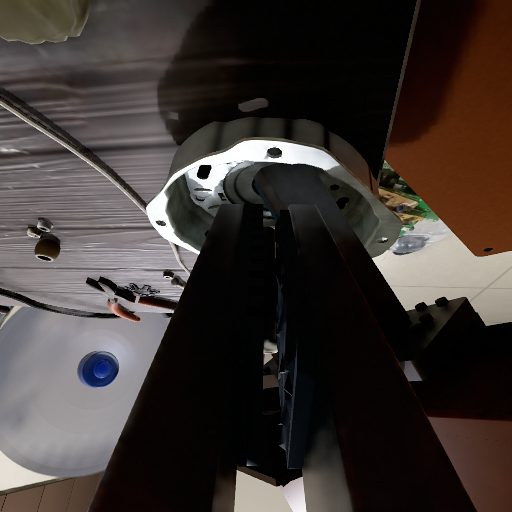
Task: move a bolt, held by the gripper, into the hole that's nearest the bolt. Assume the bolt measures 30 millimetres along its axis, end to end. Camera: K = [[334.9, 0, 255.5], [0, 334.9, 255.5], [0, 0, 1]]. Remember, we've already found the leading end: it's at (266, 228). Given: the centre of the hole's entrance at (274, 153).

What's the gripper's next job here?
Tilt the bolt's rear end 5° to the left and 5° toward the viewer, pivoting on its leading end. Move the bolt 2 mm away from the viewer. Then guide it straight in.
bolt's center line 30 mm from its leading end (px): (266, 351)
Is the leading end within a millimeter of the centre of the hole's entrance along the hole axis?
no
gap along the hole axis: 26 mm
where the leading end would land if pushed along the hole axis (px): (274, 148)
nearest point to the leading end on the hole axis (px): (267, 232)
